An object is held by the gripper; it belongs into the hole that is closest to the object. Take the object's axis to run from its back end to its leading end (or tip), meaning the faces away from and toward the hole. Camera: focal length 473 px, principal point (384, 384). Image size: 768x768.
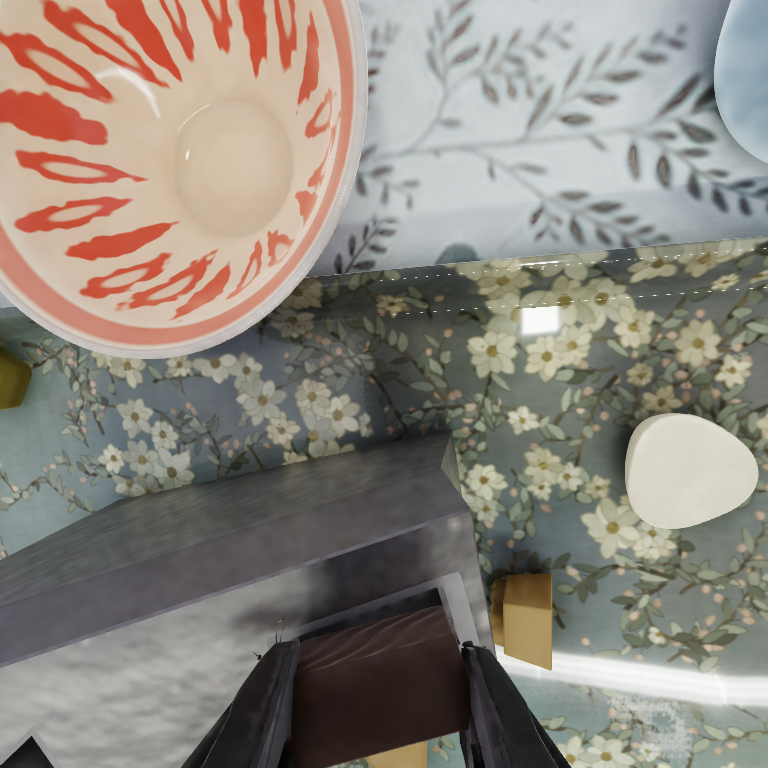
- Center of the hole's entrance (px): (376, 643)
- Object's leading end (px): (380, 655)
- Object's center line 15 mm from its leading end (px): (379, 687)
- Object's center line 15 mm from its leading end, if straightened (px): (396, 720)
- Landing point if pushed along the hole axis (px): (375, 636)
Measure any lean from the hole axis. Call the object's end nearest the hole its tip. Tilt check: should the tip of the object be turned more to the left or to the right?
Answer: left
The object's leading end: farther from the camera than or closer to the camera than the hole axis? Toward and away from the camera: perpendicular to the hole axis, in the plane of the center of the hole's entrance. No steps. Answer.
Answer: Closer
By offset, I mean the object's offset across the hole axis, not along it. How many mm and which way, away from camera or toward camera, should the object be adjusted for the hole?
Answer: 1.9 mm away from the camera.
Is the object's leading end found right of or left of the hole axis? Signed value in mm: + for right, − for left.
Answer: 0.0
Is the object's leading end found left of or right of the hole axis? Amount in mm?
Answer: 0.0 mm
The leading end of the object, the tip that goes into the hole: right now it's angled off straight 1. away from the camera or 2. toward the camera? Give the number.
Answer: 1
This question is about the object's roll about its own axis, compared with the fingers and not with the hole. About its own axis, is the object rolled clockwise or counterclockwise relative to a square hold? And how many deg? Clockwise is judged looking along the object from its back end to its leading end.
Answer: 15.5° counterclockwise
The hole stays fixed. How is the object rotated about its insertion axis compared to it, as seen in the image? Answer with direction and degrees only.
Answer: clockwise 1.7 degrees
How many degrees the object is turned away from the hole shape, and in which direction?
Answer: 1.7° clockwise
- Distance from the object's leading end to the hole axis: 1.9 mm
